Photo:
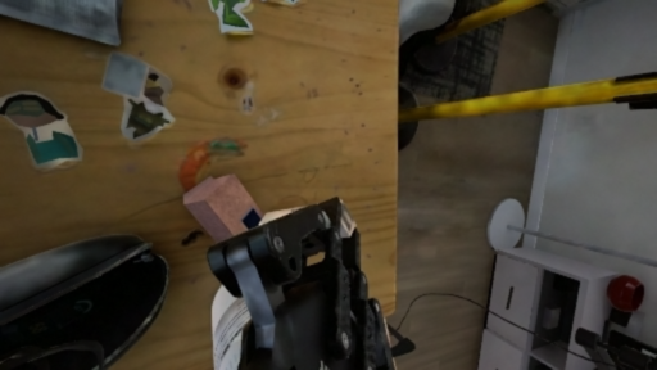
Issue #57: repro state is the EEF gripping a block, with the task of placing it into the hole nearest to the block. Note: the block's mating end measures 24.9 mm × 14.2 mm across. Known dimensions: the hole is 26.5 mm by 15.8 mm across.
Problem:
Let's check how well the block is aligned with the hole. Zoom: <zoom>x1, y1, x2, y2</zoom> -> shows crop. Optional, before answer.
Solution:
<zoom>240, 130, 410, 300</zoom>
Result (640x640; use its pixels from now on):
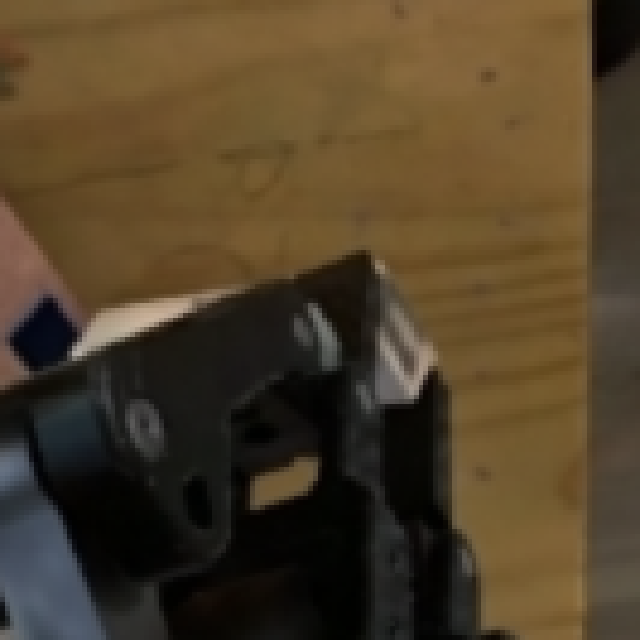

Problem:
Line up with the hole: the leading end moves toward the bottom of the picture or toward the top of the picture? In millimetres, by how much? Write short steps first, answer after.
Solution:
Leading end at (115, 371), hole at (61, 360)
Gap along the axis ≈ 13.9 mm
Pushed straight in, it lands at (74, 375)
Its miss has a component of 16.2 px toward the bottom of the picture
Scale that way ≈ 4.38 px/mm
Offset = 16.2 / 4.38 = 3.7 mm
Final answer: Up, 3.7 mm

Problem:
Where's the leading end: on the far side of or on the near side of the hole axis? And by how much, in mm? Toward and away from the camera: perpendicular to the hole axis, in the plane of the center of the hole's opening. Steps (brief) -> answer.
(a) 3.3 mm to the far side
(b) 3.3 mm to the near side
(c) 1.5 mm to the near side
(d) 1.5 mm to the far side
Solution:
Leading end at (115, 371), hole at (61, 360)
Gap along the axis ≈ 13.9 mm
Pushed straight in, it lands at (74, 375)
Its miss has a component of 11.5 px to the far side
Scale that way ≈ 3.46 px/mm
Offset = 11.5 / 3.46 = 3.3 mm
Final answer: a

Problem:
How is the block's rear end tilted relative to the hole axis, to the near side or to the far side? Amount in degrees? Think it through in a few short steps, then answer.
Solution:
Leading end at (115, 371)
50 mm back along its center line: (293, 348)
If it were straight, that would be at (287, 354)
The difference has a component of 6.6 px to the far side
At about 3.2 px/mm, that's 6.6 / 3.2 = 2.1 mm
Its rear end leans asin(2.1 / 50) = 2° that way, so its leading end points to the near side
Final answer: Far side, 2°

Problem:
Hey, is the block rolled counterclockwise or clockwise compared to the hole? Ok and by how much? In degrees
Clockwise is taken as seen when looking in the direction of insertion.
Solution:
Counterclockwise, 3°

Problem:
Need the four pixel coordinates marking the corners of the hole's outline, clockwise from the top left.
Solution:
(49, 294), (111, 378), (74, 426), (7, 340)

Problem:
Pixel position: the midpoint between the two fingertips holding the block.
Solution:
(360, 337)

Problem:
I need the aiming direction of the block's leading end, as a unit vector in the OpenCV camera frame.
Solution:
[-0.82, 0.18, 0.55]

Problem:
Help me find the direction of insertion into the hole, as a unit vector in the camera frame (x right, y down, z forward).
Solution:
[-0.80, 0.15, 0.59]

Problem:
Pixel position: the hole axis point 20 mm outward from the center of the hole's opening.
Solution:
(121, 353)
